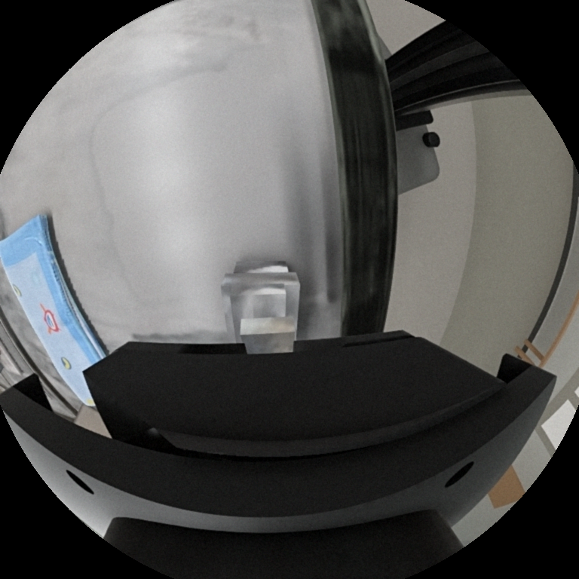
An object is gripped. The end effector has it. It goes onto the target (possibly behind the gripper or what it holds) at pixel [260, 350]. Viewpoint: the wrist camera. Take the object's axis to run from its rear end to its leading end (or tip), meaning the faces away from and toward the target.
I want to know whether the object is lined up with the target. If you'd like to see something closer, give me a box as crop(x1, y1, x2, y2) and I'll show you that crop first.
crop(140, 180, 430, 470)
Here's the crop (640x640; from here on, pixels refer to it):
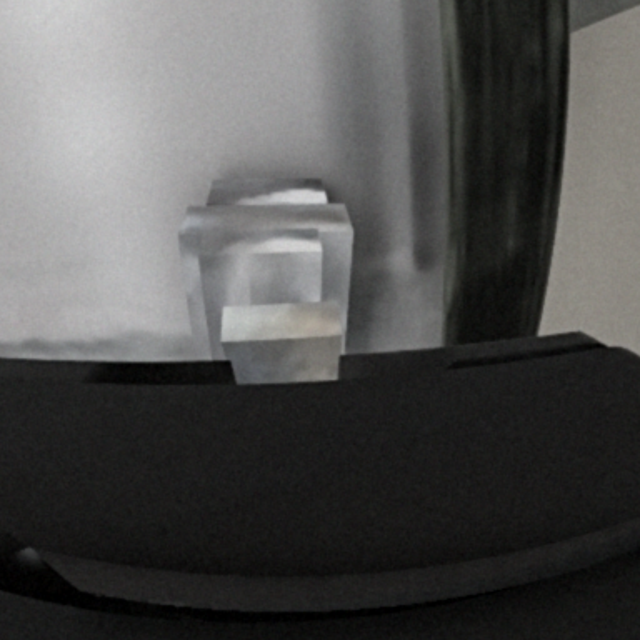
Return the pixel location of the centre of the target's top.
(266,375)
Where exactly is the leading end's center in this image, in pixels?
(286,357)
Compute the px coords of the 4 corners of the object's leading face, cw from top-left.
(223,306), (337,300), (334,394), (248,399)
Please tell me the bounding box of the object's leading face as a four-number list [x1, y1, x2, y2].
[223, 300, 337, 399]
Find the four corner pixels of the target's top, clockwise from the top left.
(196,253), (323,250), (316,455), (229,458)
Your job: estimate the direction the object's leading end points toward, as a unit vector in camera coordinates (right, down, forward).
[-0.09, -0.69, 0.72]
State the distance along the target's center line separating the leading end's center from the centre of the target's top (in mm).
7.1 mm
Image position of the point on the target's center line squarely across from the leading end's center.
(266,394)
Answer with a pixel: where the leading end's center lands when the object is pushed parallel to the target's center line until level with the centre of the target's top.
(285,339)
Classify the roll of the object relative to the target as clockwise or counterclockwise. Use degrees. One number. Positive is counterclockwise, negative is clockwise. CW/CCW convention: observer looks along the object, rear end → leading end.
3
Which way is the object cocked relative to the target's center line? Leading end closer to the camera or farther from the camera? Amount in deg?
closer, 15 degrees
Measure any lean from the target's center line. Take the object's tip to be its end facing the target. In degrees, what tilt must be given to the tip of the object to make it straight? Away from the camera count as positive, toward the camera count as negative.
+15°
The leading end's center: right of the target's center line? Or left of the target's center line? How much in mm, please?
right, 5.4 mm
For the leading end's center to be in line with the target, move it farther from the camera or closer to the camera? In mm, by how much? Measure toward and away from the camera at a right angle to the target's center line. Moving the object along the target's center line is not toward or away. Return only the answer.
farther, 13.4 mm
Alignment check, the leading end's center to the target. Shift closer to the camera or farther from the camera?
farther
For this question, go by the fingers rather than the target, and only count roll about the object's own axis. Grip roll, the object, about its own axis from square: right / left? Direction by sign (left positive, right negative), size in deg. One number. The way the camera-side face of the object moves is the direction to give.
1
